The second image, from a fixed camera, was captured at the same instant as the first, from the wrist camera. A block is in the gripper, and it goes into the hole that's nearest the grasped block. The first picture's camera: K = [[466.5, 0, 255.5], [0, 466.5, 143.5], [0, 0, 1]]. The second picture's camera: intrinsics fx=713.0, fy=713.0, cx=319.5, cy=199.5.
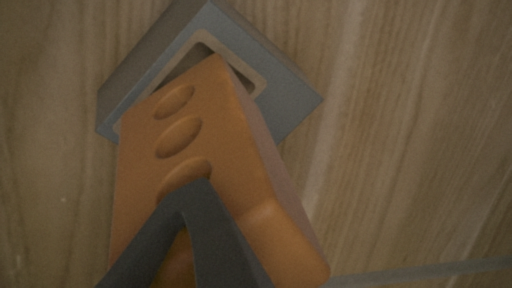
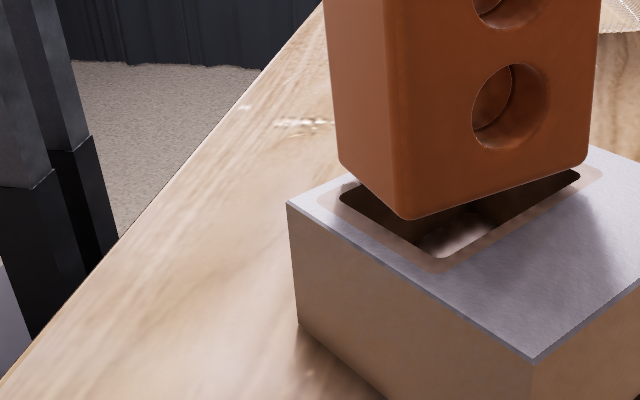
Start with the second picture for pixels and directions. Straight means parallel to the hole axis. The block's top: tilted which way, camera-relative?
Away from the camera.

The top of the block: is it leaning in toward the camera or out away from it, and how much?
Out away from the camera, 2 degrees

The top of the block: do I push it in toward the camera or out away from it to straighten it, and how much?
In toward the camera, 2 degrees

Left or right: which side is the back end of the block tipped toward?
Left

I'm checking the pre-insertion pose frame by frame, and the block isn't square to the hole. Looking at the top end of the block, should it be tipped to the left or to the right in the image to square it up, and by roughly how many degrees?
To the right, about 3°

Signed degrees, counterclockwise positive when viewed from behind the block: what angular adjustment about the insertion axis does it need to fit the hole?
+15

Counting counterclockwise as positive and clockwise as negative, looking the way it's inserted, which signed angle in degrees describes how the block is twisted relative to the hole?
-15°

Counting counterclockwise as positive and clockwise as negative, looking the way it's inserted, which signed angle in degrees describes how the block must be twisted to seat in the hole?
15°
